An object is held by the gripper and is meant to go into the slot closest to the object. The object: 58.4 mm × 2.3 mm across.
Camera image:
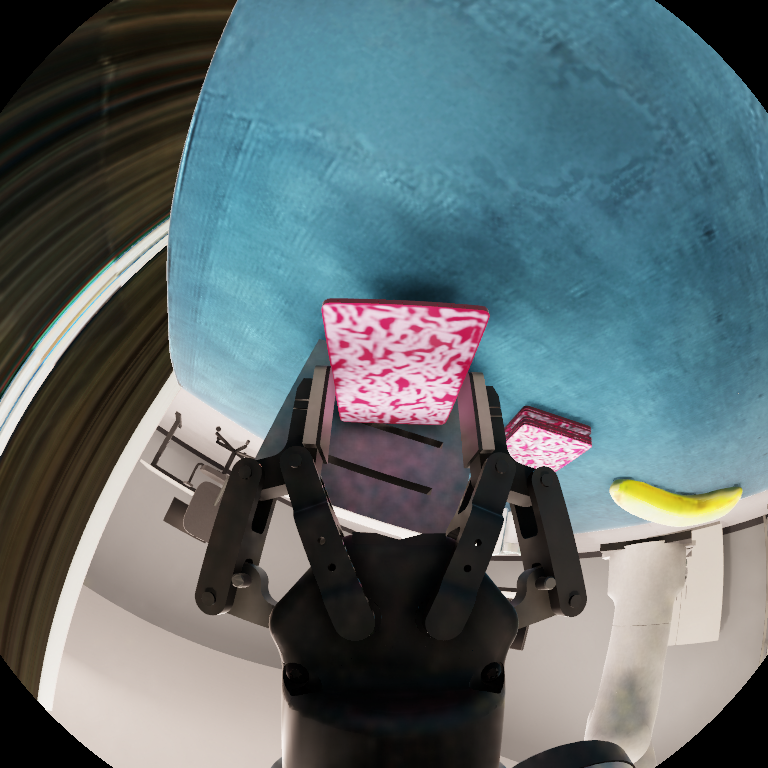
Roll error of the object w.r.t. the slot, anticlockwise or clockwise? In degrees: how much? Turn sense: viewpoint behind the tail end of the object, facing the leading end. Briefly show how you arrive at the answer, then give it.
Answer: Across its leading end, its midline runs from (342, 419) to (443, 423)
Matched to the slot, that would run from (345, 407) to (442, 435)
So it's rolled about 16° anticlockwise
=> anticlockwise, 16 degrees
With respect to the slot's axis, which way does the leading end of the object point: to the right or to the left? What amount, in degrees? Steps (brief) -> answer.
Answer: Leading end at (393, 421)
50 mm back along its center line: (399, 369)
If it were straight, that would be at (408, 368)
The difference has a component of 8.5 px to the left
At about 2.34 px/mm, that's 8.5 / 2.34 = 3.6 mm
Its tail end leans asin(3.6 / 50) = 4° that way, so its leading end points to the right
=> right, 4 degrees
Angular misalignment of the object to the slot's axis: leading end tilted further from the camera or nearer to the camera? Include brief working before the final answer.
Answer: Leading end at (393, 421)
50 mm back along its center line: (399, 369)
If it were straight, that would be at (408, 368)
The difference has a component of 3.4 px nearer to the camera
At about 1.85 px/mm, that's 3.4 / 1.85 = 1.8 mm
Its tail end leans asin(1.8 / 50) = 2° that way, so its leading end points further from the camera
=> further
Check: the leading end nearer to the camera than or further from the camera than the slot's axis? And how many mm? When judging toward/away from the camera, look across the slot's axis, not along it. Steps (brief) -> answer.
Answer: Leading end at (393, 421), slot at (392, 429)
Gap along the axis ≈ 4.6 mm
Pushed straight in, it lands at (392, 425)
Its miss has a component of 4.1 px further from the camera
Scale that way ≈ 1.56 px/mm
Offset = 4.1 / 1.56 = 2.6 mm
=> further, 2.6 mm
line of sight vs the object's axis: 27 degrees
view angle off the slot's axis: 27 degrees
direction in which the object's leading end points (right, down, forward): [-0.03, 0.54, 0.84]
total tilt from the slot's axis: 5 degrees
